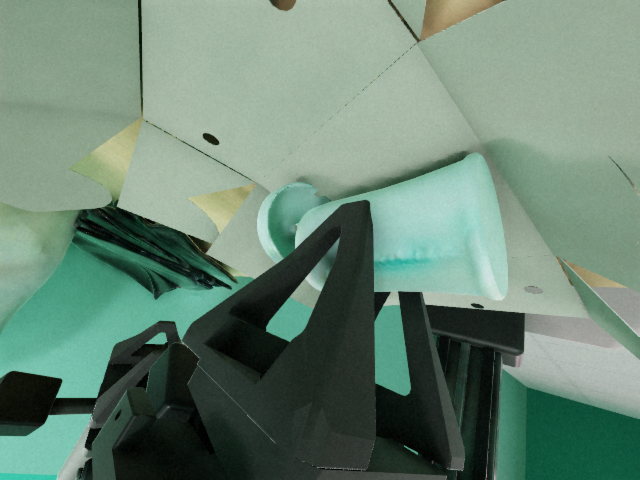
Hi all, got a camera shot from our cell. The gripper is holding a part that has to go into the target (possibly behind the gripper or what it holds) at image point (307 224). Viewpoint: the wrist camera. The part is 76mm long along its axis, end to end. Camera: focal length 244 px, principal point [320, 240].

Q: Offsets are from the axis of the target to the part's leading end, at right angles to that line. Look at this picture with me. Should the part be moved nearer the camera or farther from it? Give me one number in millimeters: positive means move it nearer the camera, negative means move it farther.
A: +2 mm
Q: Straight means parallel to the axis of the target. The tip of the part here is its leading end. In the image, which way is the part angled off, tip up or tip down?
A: Tip up
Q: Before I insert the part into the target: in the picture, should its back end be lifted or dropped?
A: Lifted
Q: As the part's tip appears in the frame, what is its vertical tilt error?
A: Tip tilted up
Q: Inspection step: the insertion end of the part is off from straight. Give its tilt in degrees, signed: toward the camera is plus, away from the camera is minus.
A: 11°
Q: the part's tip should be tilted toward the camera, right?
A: no
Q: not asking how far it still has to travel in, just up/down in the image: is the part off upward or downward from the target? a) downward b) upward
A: a
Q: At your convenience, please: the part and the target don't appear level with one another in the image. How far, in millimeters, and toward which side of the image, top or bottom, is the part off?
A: Toward the bottom, 16 mm
